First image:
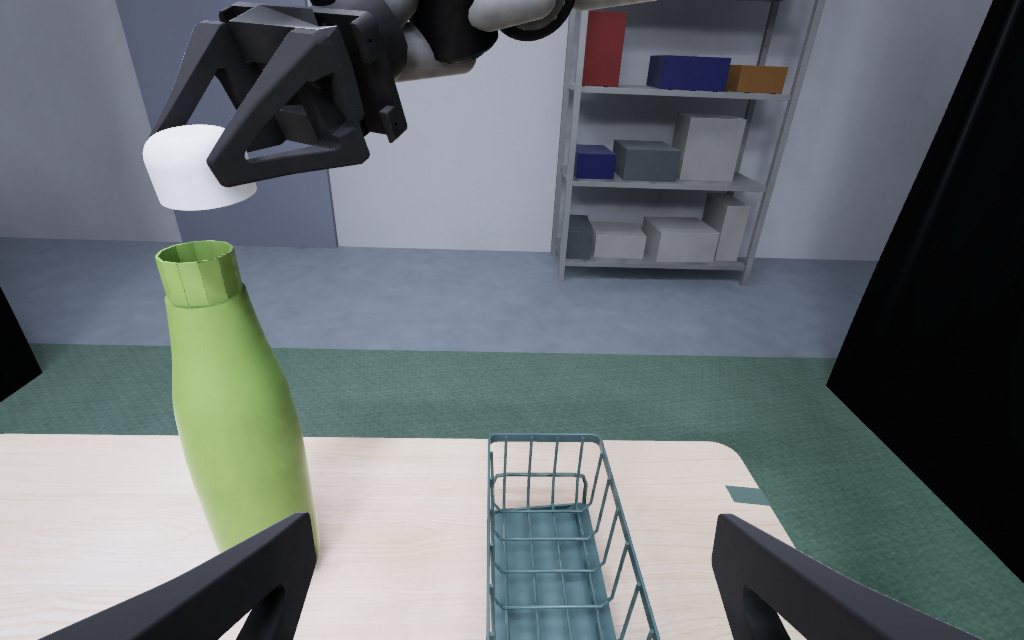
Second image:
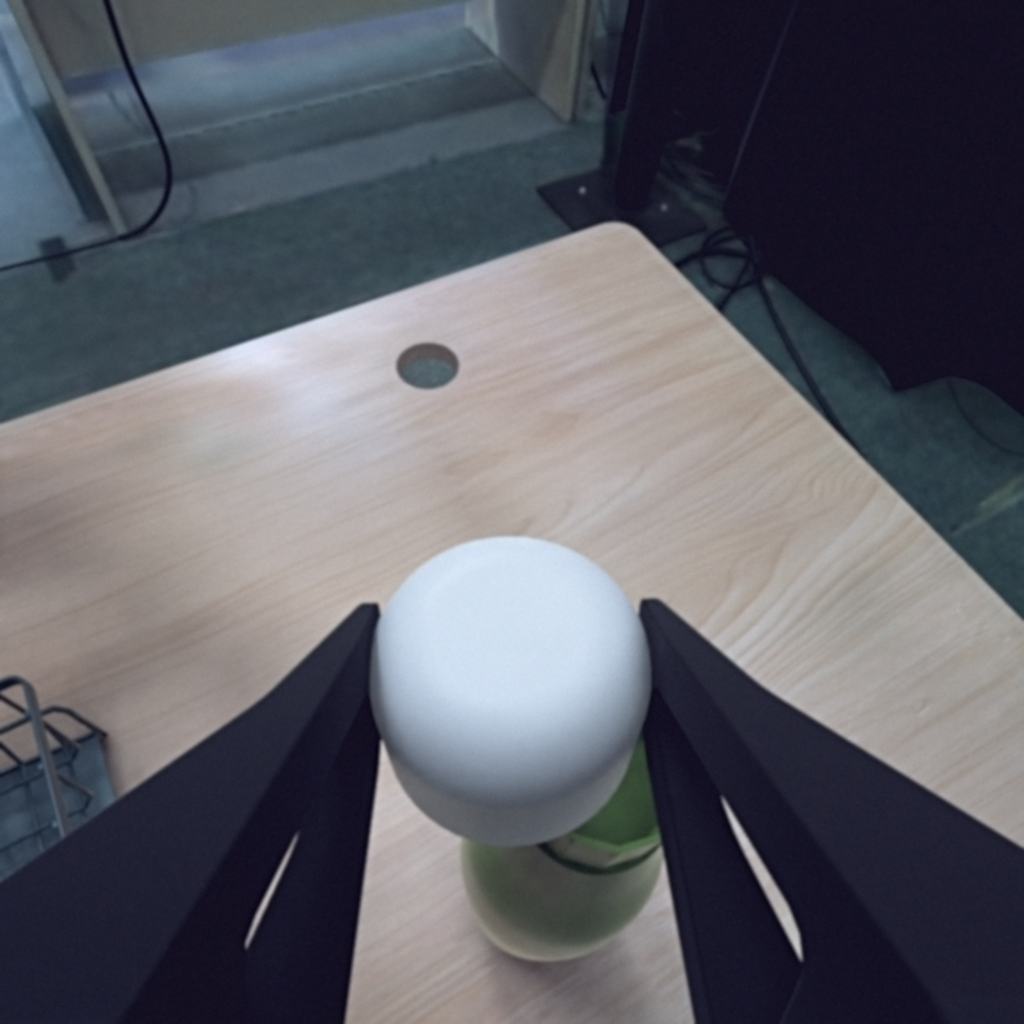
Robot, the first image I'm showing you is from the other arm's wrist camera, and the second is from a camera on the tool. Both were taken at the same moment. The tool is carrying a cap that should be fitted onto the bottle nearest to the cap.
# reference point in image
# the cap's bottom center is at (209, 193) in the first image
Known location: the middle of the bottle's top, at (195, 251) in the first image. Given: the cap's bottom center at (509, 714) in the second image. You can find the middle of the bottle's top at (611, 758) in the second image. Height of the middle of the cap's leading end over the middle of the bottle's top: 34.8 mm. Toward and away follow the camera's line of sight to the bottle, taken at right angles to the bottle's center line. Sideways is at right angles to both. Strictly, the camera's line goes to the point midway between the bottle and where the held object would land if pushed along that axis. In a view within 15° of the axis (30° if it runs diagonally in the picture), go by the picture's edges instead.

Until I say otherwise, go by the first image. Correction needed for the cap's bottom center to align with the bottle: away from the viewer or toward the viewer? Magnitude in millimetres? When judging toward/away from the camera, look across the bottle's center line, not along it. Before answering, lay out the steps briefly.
The first image: bottom at (209, 193), bottle at (195, 251)
The second image: bottom at (509, 714), bottle at (611, 758)
Let g be the gap along the axis, d the offset away from the first image's camera, and s the offset to the right in the first image
s ≈ 12.9 mm
In the first image it looks 26.9 mm out along the axis: 0.95 g + 0.31 d - 0.01 s = 26.9
In the second image it looks -18.1 mm across the axis (right is positive): 0.99 d + 0.14 s = -18.1
Solving: g = 35.0 mm, d = -20.1 mm
Answer: Away, 20.1 mm
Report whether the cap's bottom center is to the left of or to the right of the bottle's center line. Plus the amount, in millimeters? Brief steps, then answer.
Bottom at (209, 193), bottle at (195, 251)
Gap along the axis ≈ 34.8 mm
Pushed straight on, it lands at (225, 259)
Its miss has a component of 27.5 px to the right
Scale that way ≈ 2.12 px/mm
Offset = 27.5 / 2.12 = 13.0 mm
Answer: Right, 13.0 mm
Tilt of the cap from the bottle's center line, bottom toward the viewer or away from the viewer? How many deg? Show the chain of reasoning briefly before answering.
If it were straight, the cap would be seen about 77° from end-on
It's seen about 72° from end-on
Its back end leans 77 - 72 = 5° toward the viewer, so its bottom points away from the viewer
Answer: Away, 5°
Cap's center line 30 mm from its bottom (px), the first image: (189, 131)
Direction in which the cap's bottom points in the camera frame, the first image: [-0.02, 0.82, 0.57]
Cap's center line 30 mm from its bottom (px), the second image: (512, 627)
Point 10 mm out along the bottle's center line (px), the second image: (619, 746)
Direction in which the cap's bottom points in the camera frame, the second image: [-0.02, 0.63, 0.78]
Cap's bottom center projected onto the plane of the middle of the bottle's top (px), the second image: (501, 762)
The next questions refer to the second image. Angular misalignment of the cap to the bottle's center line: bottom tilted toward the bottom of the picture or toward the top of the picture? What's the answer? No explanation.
Down
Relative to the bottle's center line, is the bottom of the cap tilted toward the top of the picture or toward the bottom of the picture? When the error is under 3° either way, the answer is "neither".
Down
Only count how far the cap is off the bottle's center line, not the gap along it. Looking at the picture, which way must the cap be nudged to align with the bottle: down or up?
Up
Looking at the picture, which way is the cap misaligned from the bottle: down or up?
Down
